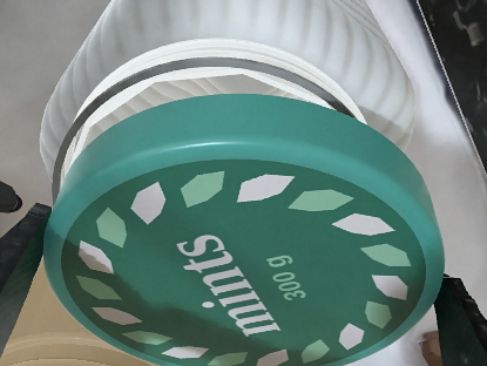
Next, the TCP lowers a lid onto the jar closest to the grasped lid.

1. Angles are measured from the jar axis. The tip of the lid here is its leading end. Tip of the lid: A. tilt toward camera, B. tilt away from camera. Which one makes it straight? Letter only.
B
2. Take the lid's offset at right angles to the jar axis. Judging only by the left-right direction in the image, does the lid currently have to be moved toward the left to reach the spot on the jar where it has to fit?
Yes
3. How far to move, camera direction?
0.8 mm away from the camera.
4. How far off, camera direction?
0.8 mm too close to the camera.
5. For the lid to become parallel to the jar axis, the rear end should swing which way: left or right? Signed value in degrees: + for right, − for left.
1
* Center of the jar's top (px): [219, 210]
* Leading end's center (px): [245, 239]
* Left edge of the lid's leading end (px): [60, 229]
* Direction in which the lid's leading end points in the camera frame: [0.02, -0.59, 0.80]
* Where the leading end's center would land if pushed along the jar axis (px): [245, 209]
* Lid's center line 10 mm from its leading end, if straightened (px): [244, 271]
